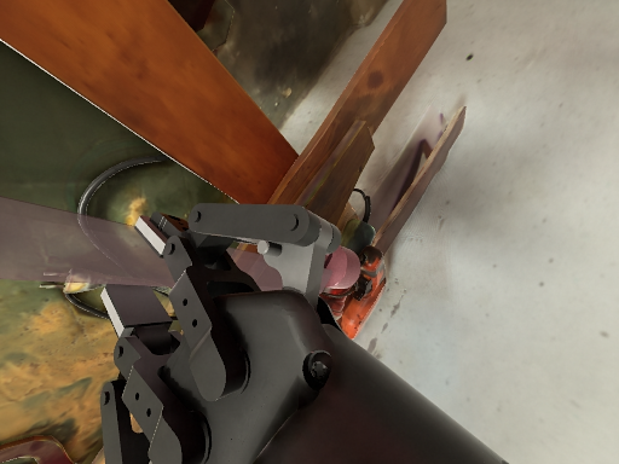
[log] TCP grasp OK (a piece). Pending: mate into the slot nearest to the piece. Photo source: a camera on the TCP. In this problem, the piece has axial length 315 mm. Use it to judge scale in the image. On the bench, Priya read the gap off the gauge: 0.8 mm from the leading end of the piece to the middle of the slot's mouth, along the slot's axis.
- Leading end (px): [326, 282]
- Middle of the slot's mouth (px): [326, 264]
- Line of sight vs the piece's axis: 29°
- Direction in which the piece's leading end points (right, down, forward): [0.54, 0.23, 0.81]
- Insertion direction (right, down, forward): [0.54, 0.23, 0.81]
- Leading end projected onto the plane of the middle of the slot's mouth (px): [327, 282]
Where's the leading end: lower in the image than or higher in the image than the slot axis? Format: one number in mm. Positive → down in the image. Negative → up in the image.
23
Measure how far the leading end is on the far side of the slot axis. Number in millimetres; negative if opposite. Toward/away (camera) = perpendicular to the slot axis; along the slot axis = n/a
-6
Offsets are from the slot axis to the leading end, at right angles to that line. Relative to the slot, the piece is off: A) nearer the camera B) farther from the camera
A
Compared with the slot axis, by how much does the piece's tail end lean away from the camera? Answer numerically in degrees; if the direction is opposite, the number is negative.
-1
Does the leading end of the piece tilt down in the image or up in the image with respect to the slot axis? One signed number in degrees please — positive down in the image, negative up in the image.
0
